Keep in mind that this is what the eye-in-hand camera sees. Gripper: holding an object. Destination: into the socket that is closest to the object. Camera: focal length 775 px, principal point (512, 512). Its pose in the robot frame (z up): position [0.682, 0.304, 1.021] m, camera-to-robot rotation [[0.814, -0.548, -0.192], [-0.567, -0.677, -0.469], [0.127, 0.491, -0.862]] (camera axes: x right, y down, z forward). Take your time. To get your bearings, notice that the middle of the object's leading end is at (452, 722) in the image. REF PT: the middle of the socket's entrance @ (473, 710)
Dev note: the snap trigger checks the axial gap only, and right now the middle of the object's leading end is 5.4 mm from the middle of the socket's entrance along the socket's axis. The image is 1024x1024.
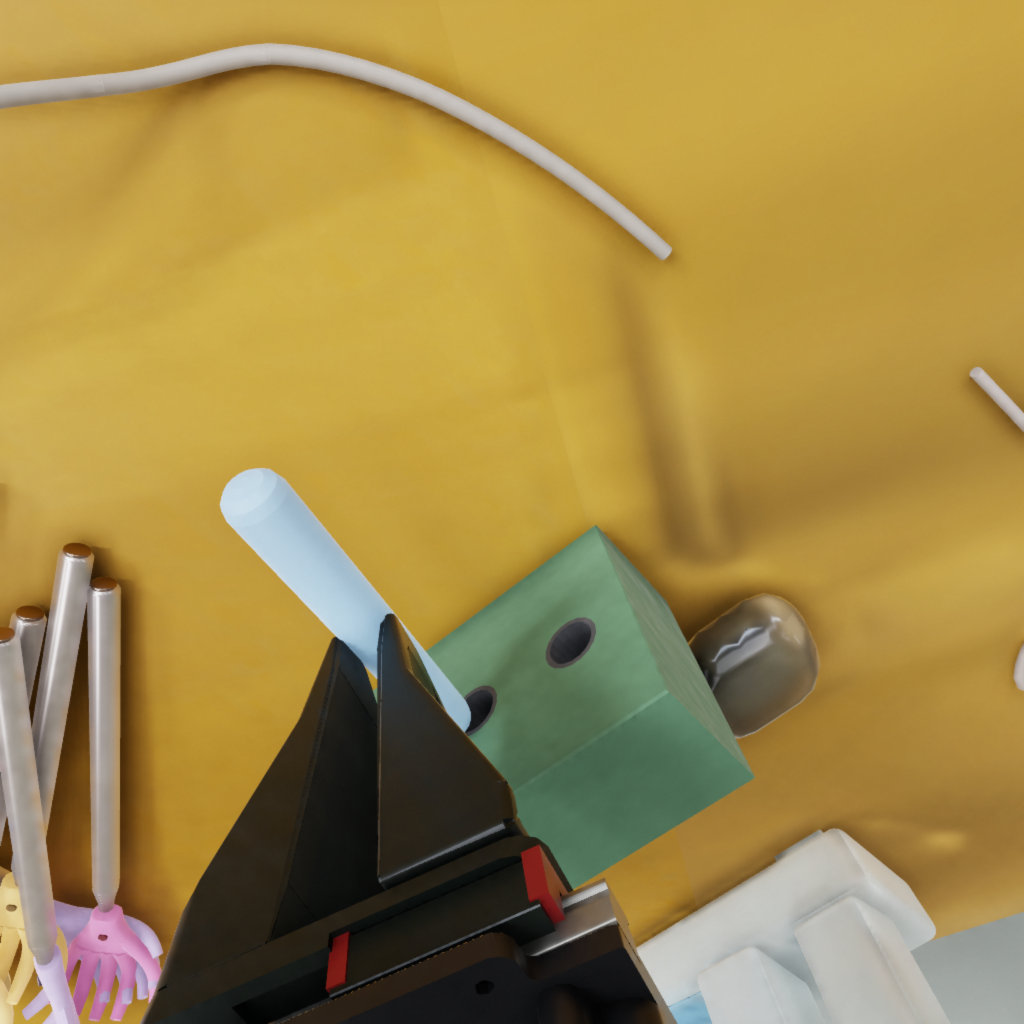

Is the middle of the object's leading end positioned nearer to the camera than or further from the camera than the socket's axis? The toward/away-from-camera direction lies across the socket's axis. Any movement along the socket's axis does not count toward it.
nearer
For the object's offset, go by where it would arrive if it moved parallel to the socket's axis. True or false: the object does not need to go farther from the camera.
False
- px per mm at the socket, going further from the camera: 2.0
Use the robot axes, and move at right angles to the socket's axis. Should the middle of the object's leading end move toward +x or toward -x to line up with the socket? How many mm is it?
4 mm +x
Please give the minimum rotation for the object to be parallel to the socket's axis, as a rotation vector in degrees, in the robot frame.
[-15, -1, 16]
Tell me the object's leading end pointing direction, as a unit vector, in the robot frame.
[-0.21, -0.94, -0.26]
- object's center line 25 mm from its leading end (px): (415, 680)
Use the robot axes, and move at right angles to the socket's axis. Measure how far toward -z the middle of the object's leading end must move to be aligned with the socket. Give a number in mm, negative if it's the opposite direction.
5
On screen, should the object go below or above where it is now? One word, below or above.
above
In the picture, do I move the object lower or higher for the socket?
Move it higher in the picture.
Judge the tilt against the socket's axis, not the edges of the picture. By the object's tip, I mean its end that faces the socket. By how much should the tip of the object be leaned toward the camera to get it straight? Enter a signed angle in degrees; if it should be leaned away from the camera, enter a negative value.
21°
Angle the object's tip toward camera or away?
toward
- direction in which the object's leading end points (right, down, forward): [0.33, 0.63, 0.71]
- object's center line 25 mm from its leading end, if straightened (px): (390, 674)
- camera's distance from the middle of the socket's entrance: 23.3 cm
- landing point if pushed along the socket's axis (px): (464, 731)
